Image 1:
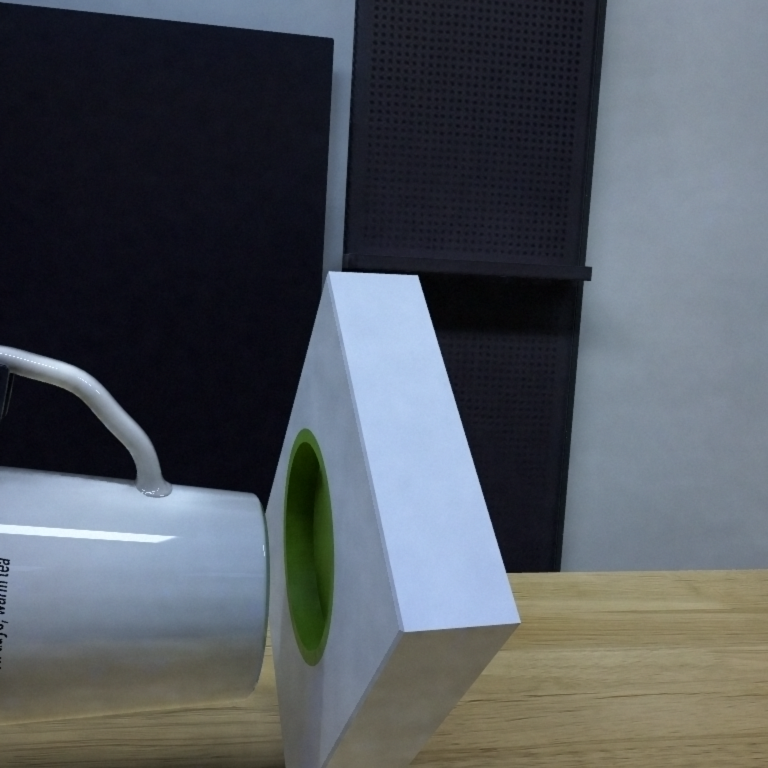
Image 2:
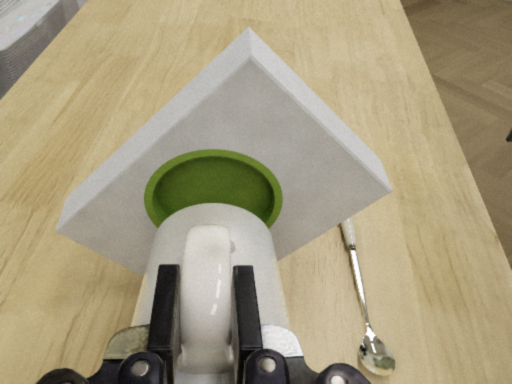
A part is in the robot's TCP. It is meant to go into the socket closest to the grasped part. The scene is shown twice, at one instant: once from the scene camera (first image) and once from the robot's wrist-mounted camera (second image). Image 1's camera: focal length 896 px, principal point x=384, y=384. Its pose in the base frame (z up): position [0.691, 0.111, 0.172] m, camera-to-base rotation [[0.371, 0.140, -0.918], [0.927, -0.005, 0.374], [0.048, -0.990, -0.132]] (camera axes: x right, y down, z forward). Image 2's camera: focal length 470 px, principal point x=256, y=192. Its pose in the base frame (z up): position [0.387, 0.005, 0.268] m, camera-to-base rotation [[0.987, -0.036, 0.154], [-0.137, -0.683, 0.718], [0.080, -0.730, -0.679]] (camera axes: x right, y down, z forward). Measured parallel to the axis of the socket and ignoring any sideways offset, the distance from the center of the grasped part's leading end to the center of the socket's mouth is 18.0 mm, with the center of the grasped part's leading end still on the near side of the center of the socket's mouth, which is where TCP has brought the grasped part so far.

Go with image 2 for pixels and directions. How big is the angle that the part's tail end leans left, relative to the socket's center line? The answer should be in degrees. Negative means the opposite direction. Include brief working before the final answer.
Leading end at x=213, y=245
50 mm back along its center line: x=211, y=318
If it were straight, that would be at x=212, y=322
The difference has a component of 1.1 px left
At about 2.01 px/mm, that's 1.1 / 2.01 = 0.5 mm
Its tail end leans asin(0.5 / 50) = 1° that way, so its leading end points right
=> 1
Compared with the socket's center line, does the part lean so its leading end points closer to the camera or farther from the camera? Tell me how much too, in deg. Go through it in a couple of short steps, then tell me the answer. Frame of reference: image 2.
Leading end at x=213, y=245
50 mm back along its center line: x=211, y=318
If it were straight, that would be at x=212, y=322
The difference has a component of 3.7 px closer to the camera
At about 1.09 px/mm, that's 3.7 / 1.09 = 3.4 mm
Its tail end leans asin(3.4 / 50) = 4° that way, so its leading end points farther from the camera
=> farther, 4°
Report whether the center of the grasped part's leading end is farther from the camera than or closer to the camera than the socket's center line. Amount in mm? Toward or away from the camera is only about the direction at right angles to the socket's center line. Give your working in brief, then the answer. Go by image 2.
Image 2: leading end at x=213, y=245, socket at x=214, y=203
Image 1: leading end at x=252, y=594, socket at x=305, y=544
Let g be the gap along the axis, d the offset away from image 2's camera, and s the offset to the right in image 2
s ≈ 0.2 mm
In image 2 it looks 24.4 mm out along the axis: 0.7 g + 0.71 d = 24.4
In image 1 it looks 15.7 mm across the axis (down is positive): 0.95 d + 0.31 s = 15.7
Solving: g = 18.2 mm, d = 16.5 mm
=> farther, 16.5 mm
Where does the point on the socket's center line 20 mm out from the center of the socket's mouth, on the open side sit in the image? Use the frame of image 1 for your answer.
x=247, y=547
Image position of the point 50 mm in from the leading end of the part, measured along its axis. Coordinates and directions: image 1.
x=98, y=593
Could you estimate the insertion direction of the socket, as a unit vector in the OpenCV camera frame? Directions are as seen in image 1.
[0.95, 0.01, 0.30]
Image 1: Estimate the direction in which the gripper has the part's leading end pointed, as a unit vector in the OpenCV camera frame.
[0.95, 0.08, 0.30]
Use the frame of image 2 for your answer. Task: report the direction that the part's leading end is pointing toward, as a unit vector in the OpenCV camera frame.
[-0.05, -0.63, 0.77]
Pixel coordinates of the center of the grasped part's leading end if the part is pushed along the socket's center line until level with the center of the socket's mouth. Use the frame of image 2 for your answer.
x=214, y=222
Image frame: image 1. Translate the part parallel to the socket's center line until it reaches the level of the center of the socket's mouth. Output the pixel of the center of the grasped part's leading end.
x=304, y=590
